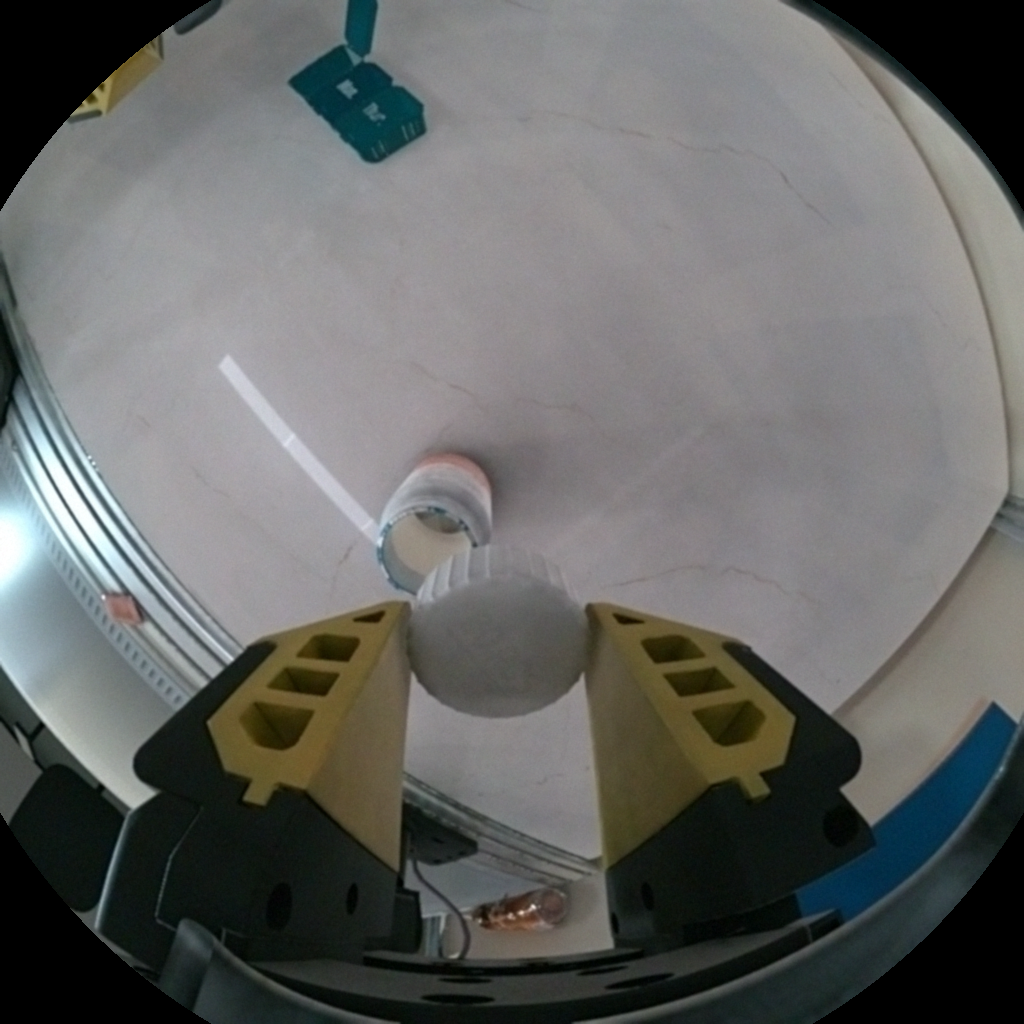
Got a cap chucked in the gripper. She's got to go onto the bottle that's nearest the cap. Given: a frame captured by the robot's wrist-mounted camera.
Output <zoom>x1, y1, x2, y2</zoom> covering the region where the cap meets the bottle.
<zoom>260, 380, 630, 750</zoom>
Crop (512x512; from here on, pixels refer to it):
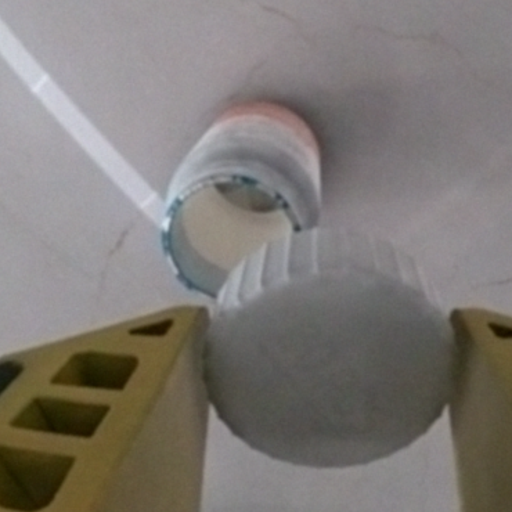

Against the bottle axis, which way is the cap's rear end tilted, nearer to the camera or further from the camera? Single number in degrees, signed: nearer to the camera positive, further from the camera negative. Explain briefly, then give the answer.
If it were straight, the cap would be seen about 33° from end-on
It's seen about 33° from end-on
Its rear end leans 33 - 33 = 0°
Final answer: 0

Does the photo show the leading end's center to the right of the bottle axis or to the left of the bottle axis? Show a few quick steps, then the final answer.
Leading end at (328, 332), bottle at (231, 244)
Gap along the axis ≈ 38.8 mm
Pushed straight on, it lands at (325, 244)
Its miss has a component of 93.2 px to the right
Scale that way ≈ 4.11 px/mm
Offset = 93.2 / 4.11 = 22.7 mm
Final answer: Right

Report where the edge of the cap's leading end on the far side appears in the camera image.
(310, 417)

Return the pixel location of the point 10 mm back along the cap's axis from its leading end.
(330, 365)

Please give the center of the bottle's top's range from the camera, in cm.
13.9 cm
